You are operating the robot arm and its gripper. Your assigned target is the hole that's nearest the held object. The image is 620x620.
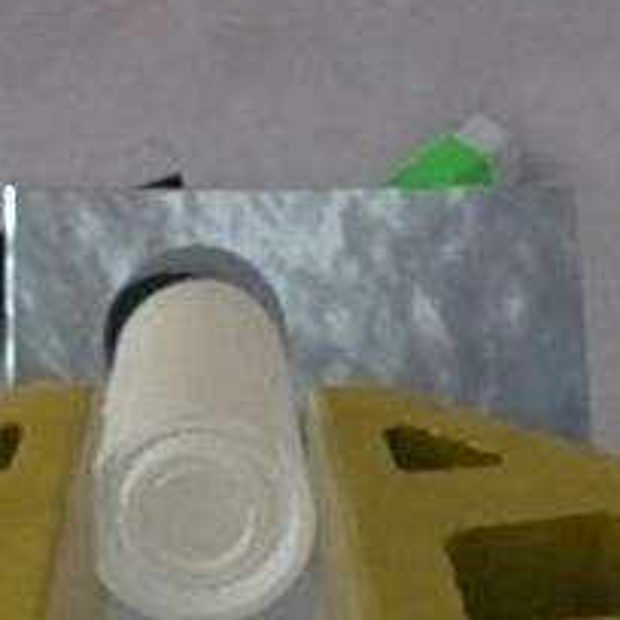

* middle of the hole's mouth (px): (197, 337)
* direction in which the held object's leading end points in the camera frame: [-0.04, 0.03, 1.00]
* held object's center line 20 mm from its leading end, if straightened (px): (232, 349)
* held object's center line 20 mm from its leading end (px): (199, 426)
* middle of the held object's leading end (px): (200, 361)
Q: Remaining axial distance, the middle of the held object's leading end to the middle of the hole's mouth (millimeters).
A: Hard to tell from nearly end-on: roughly 0 to 6 mm. A look from the side would help.
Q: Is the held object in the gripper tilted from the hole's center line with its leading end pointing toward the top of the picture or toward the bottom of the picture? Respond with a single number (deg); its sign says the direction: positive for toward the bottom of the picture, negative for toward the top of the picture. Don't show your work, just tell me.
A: -18
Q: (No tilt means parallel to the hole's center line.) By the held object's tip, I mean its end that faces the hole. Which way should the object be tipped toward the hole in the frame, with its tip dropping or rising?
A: dropping
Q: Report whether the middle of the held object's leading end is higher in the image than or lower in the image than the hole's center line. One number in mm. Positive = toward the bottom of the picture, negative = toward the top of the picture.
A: 2
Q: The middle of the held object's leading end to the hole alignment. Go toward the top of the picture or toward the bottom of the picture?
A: up
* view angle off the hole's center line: 8°
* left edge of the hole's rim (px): (102, 334)
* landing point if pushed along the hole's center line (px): (197, 362)
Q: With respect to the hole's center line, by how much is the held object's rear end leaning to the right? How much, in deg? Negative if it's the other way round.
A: -7
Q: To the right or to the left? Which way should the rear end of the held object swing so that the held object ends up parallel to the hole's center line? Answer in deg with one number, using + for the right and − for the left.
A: 7
